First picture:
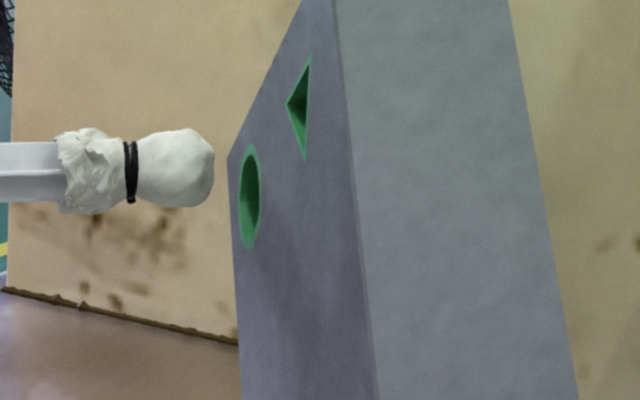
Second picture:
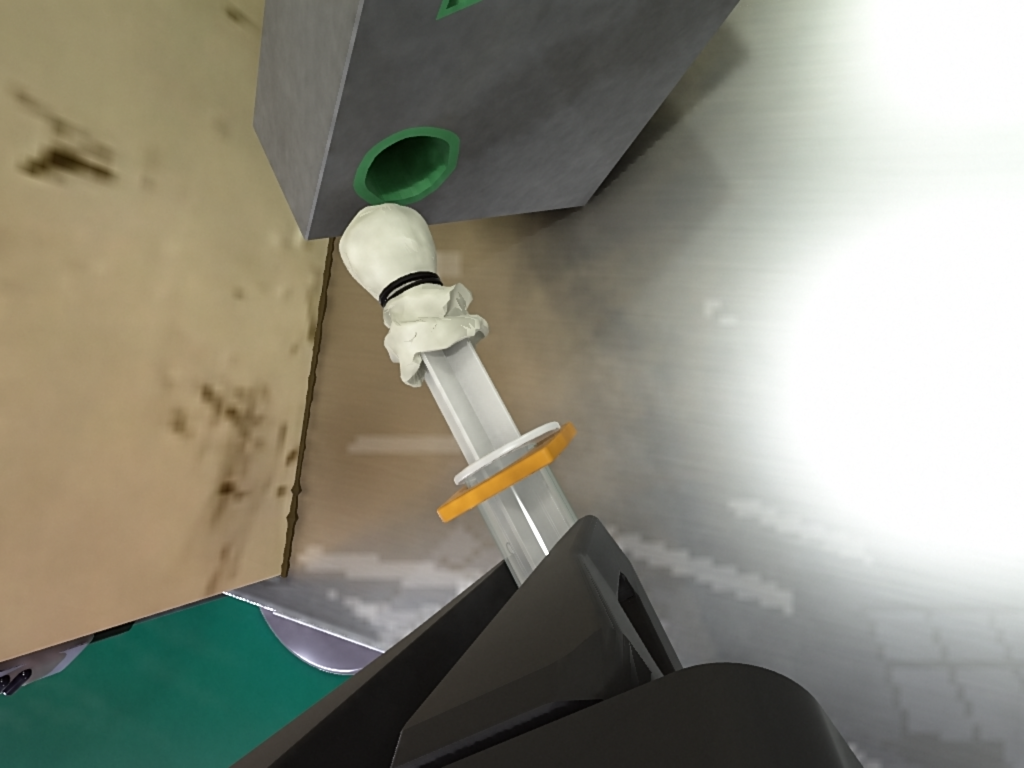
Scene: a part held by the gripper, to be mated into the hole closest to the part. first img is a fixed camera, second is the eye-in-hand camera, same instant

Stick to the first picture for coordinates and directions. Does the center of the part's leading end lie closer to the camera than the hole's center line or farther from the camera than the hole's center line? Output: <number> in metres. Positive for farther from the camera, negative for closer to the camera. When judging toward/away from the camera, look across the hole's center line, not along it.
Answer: 0.0098

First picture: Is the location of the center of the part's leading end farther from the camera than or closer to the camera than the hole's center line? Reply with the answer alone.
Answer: Farther

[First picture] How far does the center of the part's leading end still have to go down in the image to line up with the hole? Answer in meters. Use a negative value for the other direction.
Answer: 0.0066

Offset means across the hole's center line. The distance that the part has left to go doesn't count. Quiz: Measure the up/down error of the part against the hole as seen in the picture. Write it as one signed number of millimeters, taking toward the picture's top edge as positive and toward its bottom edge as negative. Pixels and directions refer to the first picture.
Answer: +6.6 mm
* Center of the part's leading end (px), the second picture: (373, 216)
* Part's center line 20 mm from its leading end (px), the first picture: (130, 171)
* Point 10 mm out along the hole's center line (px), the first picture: (207, 196)

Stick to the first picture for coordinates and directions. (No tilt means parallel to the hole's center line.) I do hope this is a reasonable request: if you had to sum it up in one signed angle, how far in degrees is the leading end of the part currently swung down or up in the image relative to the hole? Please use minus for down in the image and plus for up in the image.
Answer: +3°

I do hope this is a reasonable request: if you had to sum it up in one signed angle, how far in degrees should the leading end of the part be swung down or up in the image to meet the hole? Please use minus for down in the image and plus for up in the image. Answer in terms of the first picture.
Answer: -3°
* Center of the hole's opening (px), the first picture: (249, 197)
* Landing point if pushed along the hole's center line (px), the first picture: (241, 170)
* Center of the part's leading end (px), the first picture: (213, 169)
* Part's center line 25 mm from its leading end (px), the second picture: (423, 312)
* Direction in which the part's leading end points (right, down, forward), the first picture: [0.96, -0.03, 0.28]
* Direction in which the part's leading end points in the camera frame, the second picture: [-0.47, -0.86, 0.19]
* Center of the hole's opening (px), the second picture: (409, 169)
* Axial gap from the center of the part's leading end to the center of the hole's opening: 0.0068 m
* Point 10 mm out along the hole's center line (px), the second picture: (427, 204)
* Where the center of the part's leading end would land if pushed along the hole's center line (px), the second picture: (361, 192)
